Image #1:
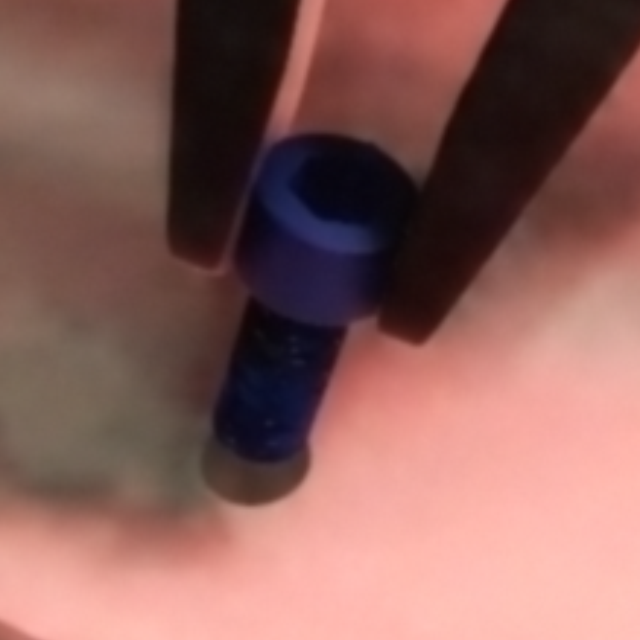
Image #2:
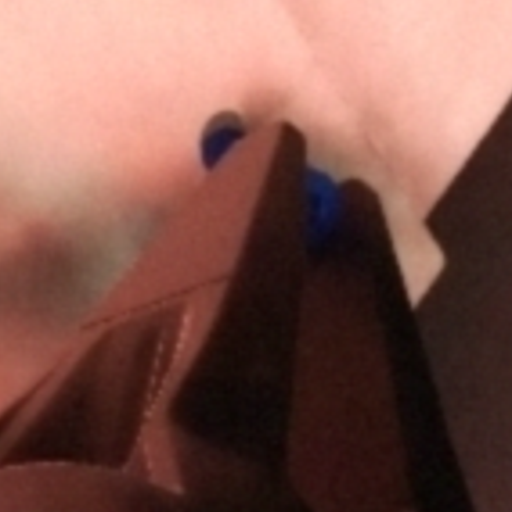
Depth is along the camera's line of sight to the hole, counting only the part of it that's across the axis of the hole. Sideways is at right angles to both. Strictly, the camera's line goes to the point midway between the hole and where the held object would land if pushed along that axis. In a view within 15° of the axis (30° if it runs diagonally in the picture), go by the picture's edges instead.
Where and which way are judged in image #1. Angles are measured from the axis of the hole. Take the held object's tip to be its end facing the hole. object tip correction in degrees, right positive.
18
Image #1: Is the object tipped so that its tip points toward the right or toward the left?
Its tip points toward the left.
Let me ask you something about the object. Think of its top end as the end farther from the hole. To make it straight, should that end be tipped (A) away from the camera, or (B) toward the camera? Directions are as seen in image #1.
B
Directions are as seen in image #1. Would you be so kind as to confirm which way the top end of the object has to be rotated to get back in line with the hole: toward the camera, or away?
Toward
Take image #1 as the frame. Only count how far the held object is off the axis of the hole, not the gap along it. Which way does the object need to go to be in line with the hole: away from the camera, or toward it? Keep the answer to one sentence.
It needs to go toward the camera.
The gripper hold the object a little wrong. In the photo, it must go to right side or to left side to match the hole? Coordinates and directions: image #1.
Left side
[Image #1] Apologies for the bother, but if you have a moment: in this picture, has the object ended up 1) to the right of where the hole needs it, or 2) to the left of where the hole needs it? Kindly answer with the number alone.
1
